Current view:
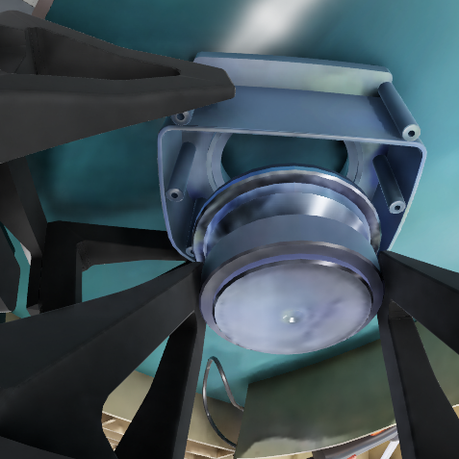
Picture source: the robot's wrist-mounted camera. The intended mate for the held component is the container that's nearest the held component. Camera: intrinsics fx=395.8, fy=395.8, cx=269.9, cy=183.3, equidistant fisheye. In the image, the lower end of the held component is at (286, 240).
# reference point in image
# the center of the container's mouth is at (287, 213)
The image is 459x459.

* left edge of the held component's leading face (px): (195, 246)
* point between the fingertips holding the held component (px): (291, 279)
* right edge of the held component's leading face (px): (376, 233)
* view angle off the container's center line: 42°
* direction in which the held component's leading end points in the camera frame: [-0.03, -0.58, 0.81]
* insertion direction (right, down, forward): [0.00, -0.62, 0.79]
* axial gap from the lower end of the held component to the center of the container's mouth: 14 mm
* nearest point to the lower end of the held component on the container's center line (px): (289, 247)
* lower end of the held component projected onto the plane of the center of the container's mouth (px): (285, 207)
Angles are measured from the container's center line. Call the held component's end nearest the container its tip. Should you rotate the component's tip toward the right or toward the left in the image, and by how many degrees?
Toward the right, 2°
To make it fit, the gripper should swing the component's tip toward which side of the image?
Right
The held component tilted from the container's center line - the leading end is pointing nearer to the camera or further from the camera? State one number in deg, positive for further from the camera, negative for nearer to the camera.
2
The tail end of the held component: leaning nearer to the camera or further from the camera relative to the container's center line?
nearer
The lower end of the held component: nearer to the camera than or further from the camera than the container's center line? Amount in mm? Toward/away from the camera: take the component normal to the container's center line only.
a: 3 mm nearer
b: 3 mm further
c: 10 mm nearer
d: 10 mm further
a
